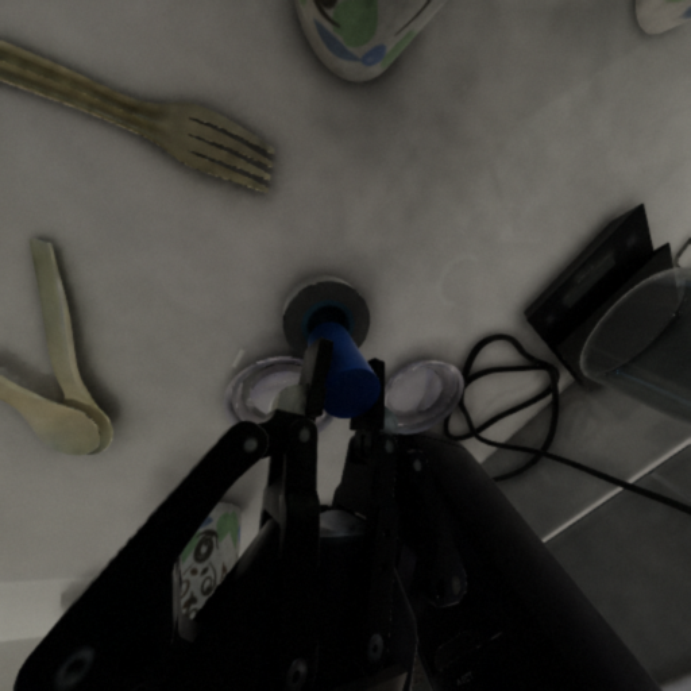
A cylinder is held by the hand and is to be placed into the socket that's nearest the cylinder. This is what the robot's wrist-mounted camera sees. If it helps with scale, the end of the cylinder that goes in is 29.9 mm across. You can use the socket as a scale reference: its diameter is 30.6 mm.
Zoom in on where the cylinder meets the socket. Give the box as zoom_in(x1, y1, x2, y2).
zoom_in(230, 260, 400, 430)
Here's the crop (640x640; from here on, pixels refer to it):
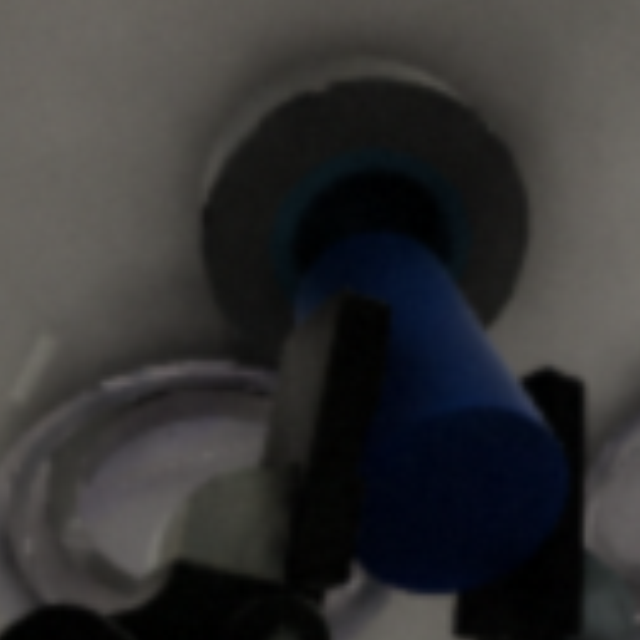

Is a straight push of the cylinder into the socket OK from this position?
No. Move the cylinder 4.0 mm right and 9.0 mm to the near side. Then guide it straight in.
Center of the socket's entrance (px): (373, 248)
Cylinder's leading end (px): (374, 305)
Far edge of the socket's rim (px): (400, 313)
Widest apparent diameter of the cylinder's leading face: 157 px
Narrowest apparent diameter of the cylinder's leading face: 140 px
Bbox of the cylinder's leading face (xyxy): [295, 231, 449, 373]
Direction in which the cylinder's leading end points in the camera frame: [-0.25, -0.43, 0.87]
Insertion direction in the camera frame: [-0.24, -0.45, 0.86]
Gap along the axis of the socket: 4.4 mm
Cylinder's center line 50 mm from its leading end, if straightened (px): (437, 466)
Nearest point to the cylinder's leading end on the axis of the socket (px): (377, 257)
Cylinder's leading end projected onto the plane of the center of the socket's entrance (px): (370, 295)
